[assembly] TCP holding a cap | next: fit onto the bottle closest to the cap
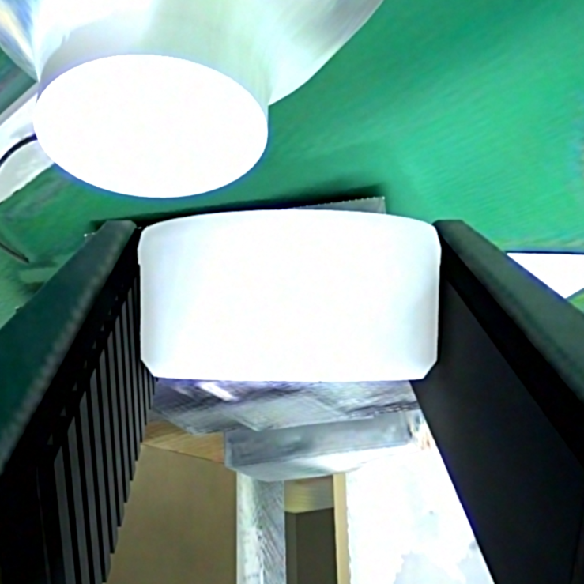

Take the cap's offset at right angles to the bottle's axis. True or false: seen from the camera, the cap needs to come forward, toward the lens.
False
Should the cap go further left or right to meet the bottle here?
left
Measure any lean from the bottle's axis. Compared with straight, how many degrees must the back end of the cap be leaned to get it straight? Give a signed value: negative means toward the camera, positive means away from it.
-21°
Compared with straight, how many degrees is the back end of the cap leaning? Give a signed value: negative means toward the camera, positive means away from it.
+21°
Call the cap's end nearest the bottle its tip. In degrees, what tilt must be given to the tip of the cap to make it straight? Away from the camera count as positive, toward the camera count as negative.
+21°
